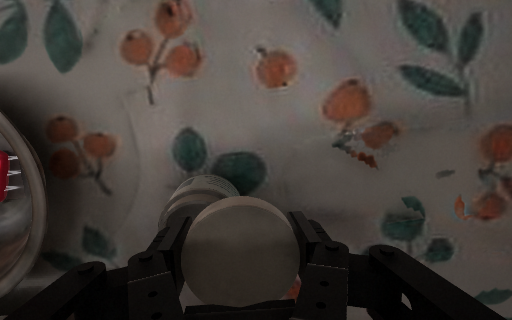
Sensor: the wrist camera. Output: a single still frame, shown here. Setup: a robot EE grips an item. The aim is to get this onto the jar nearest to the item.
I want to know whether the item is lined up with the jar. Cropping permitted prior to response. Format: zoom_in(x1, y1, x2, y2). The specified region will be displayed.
zoom_in(130, 70, 380, 320)
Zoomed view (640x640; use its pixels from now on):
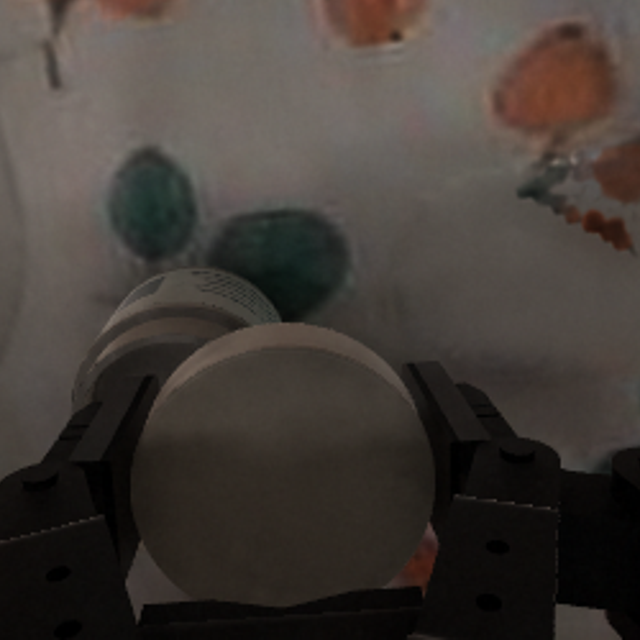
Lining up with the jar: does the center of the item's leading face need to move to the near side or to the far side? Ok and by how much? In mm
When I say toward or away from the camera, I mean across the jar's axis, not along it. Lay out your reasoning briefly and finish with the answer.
Leading end at (284, 456), jar at (174, 432)
Gap along the axis ≈ 19.5 mm
Pushed straight on, it lands at (283, 410)
Its miss has a component of 35.7 px to the near side
Scale that way ≈ 4.52 px/mm
Offset = 35.7 / 4.52 = 7.9 mm
Final answer: Far side, 7.9 mm
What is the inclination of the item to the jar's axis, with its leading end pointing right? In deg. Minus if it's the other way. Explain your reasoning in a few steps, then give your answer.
Leading end at (284, 456)
10 mm back along its center line: (284, 485)
If it were straight, that would be at (284, 485)
The difference has a component of 0.2 px left
At about 5.91 px/mm, that's 0.2 / 5.91 = 0.0 mm
Its tail end leans asin(0.0 / 10) = 0° that way
Final answer: 0
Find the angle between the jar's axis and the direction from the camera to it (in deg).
27°
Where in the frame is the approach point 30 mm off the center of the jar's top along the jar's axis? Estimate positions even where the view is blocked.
(149, 514)
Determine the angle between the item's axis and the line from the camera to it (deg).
28°
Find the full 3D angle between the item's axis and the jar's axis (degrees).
0°
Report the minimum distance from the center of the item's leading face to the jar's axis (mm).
23.0 mm
